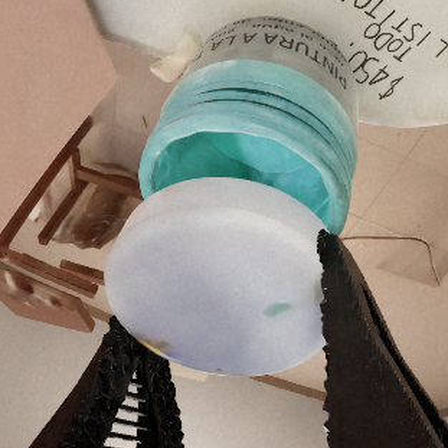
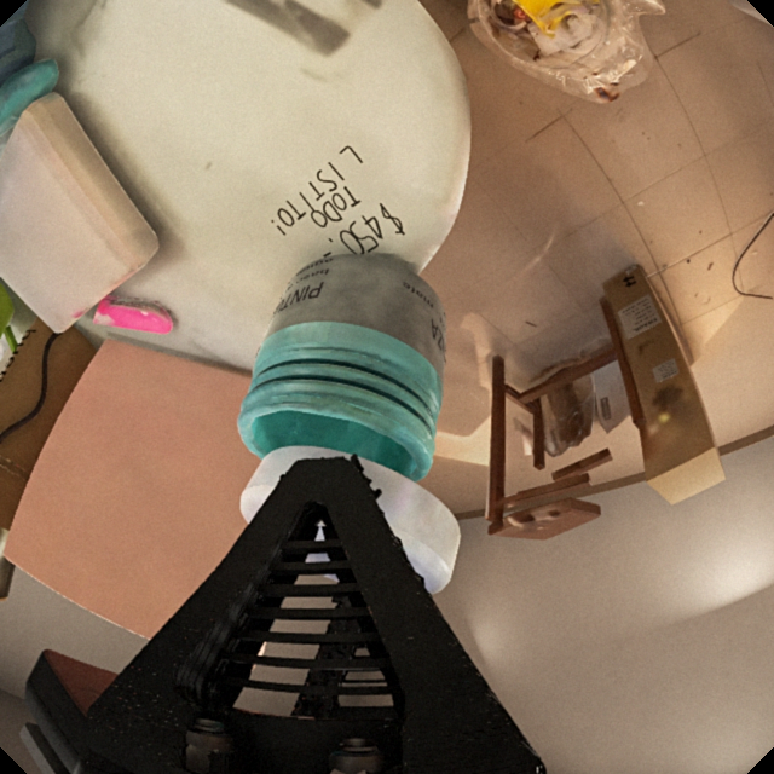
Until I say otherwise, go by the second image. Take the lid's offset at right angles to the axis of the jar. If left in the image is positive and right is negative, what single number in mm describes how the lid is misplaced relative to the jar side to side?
-11.4 mm
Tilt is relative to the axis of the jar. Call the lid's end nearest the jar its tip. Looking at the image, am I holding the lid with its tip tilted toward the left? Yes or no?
No
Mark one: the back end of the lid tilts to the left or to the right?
left
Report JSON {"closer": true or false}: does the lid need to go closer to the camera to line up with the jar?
{"closer": true}
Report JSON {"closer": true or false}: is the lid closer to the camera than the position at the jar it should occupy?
{"closer": false}
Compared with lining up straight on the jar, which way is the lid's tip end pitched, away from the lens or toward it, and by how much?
Away from the lens, 10°
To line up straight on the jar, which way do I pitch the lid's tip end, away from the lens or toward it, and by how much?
Toward the lens, 10°
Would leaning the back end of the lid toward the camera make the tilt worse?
Yes
